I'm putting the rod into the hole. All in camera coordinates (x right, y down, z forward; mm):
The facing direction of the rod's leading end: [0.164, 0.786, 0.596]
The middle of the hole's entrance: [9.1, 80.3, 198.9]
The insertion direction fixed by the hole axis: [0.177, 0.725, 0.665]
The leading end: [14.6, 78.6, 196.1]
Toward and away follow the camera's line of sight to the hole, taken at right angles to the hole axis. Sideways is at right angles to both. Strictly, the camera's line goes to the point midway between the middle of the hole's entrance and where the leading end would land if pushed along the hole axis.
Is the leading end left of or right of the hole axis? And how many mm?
Right, 5.5 mm
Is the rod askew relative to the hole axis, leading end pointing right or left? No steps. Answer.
Left
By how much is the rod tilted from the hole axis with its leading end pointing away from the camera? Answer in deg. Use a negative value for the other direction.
-5
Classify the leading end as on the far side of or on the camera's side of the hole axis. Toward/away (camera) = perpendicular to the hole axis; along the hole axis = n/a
Camera's side
